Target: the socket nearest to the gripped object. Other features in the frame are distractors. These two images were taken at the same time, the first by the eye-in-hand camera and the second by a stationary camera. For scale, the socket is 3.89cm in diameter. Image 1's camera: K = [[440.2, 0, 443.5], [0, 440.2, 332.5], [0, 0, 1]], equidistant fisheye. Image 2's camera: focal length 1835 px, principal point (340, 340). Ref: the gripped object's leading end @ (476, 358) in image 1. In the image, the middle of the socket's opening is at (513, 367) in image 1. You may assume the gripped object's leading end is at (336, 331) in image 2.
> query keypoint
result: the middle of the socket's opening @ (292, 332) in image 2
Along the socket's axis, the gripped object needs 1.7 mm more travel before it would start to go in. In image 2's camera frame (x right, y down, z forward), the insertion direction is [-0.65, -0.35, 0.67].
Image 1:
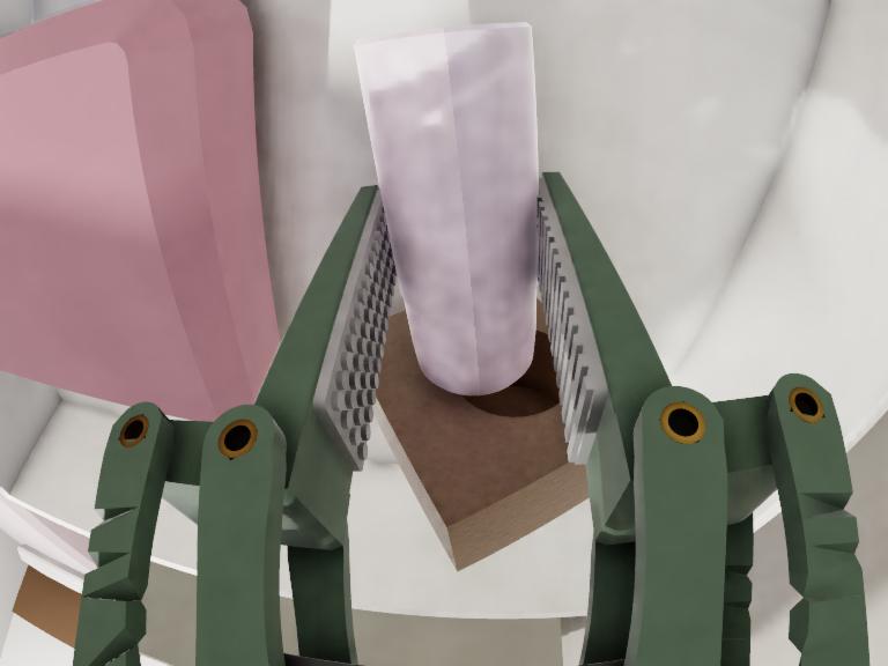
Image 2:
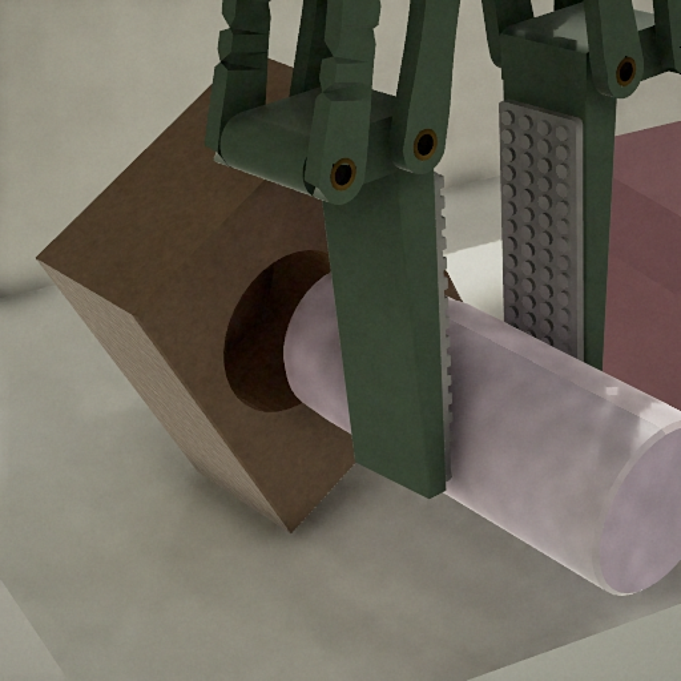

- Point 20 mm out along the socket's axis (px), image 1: (514, 318)
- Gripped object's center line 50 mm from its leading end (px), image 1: (462, 211)
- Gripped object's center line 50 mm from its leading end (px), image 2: (493, 417)
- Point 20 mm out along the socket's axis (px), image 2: (350, 363)
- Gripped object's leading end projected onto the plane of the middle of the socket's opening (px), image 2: (332, 328)
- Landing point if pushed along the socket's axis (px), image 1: (476, 361)
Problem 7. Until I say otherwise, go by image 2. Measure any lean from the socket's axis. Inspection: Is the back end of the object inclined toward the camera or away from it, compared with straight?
The back end is inclined 2° away from the camera.
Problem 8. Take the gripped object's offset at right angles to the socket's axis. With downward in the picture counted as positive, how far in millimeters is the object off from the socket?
-5 mm
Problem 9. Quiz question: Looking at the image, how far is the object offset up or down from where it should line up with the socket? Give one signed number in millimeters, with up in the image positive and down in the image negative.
+5 mm
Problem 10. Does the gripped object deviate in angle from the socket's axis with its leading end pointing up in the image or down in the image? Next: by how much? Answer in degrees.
Up, 1°
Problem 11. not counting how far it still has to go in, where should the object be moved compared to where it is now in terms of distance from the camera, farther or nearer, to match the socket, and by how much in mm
nearer, 11 mm
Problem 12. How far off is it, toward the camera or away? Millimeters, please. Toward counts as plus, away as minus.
-11 mm
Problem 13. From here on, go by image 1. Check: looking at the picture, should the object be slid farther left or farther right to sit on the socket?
Farther right
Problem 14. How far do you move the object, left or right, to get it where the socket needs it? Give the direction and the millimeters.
12 mm right
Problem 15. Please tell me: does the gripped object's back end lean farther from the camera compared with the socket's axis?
Yes
